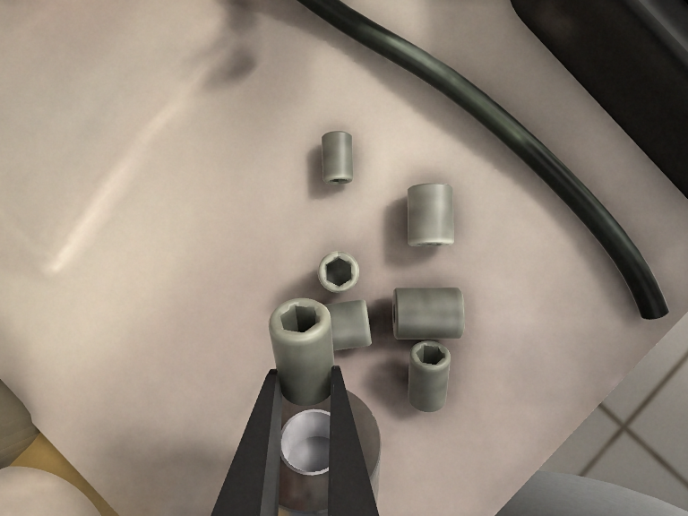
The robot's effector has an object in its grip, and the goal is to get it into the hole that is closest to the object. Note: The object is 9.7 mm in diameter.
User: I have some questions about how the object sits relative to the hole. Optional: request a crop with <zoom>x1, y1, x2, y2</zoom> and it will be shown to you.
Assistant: <zoom>180, 296, 400, 516</zoom>
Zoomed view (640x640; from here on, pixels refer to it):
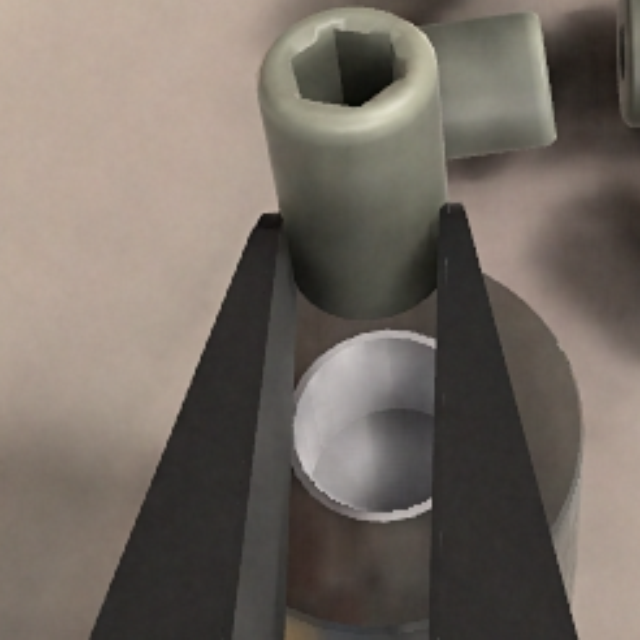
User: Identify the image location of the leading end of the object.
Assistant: (372, 259)
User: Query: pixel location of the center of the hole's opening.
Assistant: (385, 420)
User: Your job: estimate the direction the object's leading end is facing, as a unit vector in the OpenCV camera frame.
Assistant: [0.04, 0.80, 0.60]
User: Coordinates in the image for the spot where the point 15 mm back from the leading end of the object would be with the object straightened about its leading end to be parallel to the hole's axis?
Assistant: (352, 101)
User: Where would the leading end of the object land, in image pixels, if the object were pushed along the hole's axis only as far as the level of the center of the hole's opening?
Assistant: (388, 387)
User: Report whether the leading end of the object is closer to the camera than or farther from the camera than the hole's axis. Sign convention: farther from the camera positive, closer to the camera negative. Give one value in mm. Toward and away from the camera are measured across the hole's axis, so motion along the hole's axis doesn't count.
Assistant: 2.3
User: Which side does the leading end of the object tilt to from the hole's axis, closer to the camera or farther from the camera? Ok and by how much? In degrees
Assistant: closer, 5°
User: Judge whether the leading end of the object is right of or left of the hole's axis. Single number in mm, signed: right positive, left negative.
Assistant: 0.5
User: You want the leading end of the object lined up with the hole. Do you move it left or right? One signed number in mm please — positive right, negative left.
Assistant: -0.5
